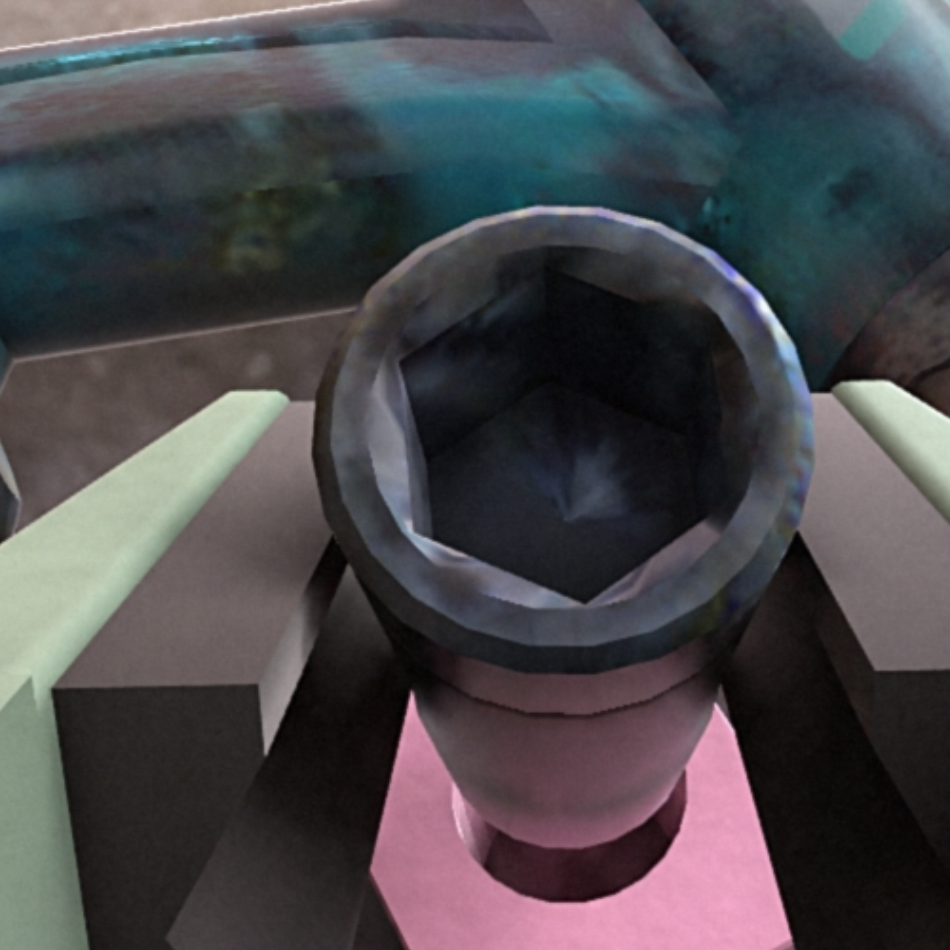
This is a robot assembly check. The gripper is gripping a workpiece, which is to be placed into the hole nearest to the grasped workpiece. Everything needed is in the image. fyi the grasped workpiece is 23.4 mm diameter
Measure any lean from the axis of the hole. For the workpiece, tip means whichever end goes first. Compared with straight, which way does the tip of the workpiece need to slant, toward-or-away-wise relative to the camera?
Toward the camera
